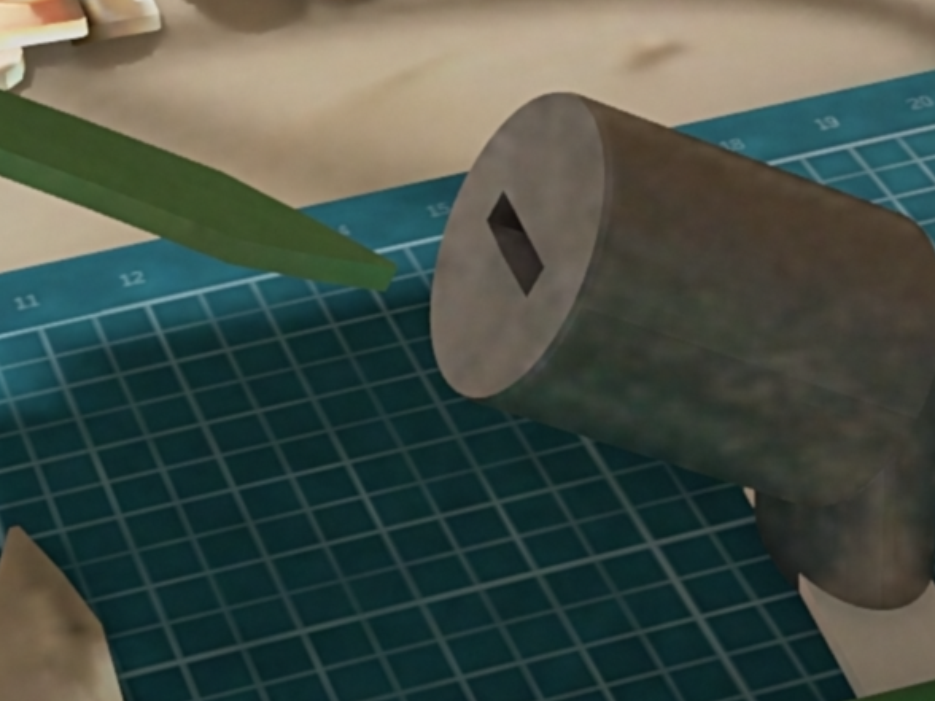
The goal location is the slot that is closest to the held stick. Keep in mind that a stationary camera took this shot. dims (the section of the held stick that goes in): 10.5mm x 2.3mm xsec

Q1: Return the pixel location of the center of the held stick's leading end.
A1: [391, 277]

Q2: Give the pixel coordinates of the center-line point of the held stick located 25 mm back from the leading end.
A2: [96, 169]

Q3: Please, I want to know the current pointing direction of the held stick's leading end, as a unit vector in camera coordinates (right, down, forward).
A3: [0.85, 0.31, 0.42]

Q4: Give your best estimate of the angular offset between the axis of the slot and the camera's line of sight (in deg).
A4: 62.5°

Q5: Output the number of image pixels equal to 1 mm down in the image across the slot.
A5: 13.4

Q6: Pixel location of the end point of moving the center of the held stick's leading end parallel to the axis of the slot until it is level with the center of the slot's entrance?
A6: [454, 298]

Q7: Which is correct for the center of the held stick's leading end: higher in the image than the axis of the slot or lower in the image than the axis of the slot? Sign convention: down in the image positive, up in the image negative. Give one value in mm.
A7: 5.3

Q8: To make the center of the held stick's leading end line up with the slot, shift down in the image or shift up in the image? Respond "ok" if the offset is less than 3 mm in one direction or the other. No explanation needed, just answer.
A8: up

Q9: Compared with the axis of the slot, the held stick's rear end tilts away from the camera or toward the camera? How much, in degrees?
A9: away, 0.8°

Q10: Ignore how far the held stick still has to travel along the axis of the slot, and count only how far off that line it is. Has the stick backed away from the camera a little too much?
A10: Yes

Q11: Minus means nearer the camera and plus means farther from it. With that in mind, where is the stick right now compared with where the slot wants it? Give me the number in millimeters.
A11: +6.4 mm

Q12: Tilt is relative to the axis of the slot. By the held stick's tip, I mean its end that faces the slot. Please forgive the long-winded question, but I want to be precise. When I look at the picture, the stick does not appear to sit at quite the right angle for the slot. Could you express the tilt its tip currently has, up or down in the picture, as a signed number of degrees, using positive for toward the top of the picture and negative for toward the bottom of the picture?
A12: -1.6°

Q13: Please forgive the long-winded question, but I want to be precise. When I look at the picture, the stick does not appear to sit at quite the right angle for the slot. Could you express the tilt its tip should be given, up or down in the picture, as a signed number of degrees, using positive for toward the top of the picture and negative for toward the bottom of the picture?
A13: +1.6°

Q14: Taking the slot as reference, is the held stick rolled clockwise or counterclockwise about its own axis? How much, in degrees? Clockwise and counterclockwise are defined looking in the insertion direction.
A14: clockwise, 0.1°

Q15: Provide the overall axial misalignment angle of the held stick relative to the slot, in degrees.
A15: 1.8°
